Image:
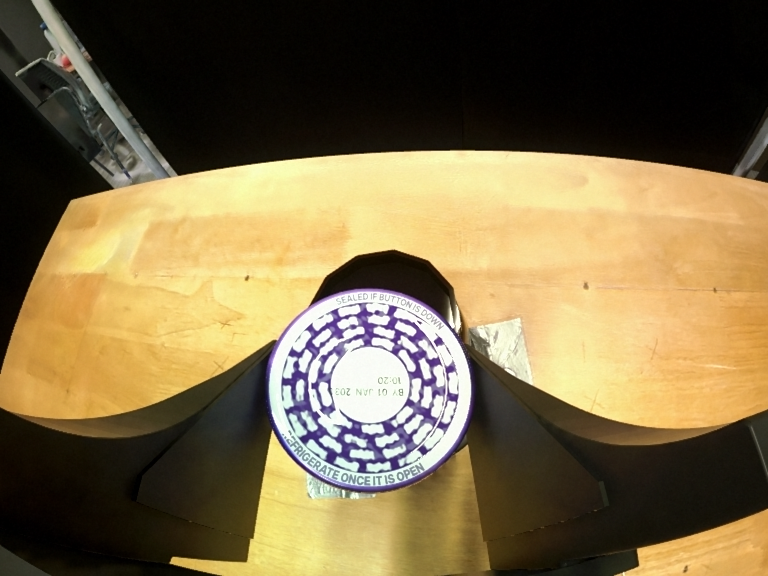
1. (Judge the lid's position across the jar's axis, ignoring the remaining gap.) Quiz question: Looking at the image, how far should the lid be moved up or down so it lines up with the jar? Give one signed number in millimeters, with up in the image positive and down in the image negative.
+30.4 mm
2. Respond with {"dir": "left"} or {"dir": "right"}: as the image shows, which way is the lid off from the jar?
{"dir": "left"}
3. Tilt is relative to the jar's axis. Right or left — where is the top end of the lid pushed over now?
It is pushed over to the right.
